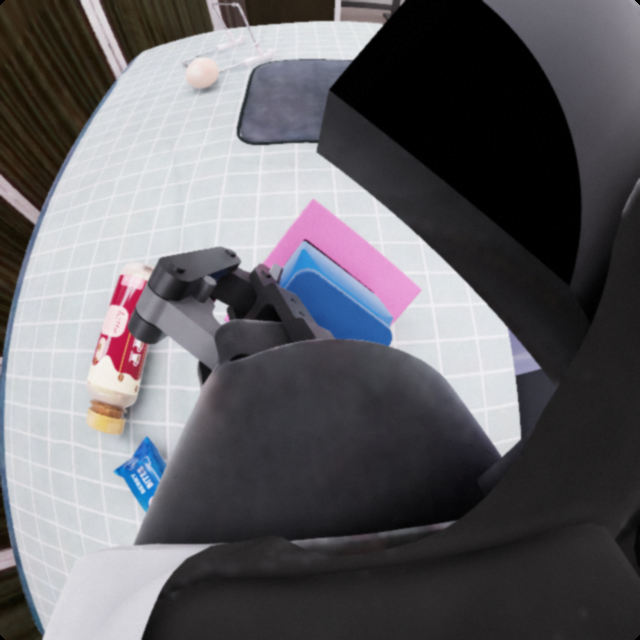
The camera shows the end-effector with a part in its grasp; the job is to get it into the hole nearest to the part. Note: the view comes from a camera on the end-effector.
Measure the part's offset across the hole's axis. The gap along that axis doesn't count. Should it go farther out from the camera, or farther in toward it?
Farther out from the camera, 4.0 mm.
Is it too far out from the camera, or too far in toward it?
Too far in toward the camera, 4.0 mm.
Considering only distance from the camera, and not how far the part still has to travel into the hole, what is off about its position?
It is too close to the camera
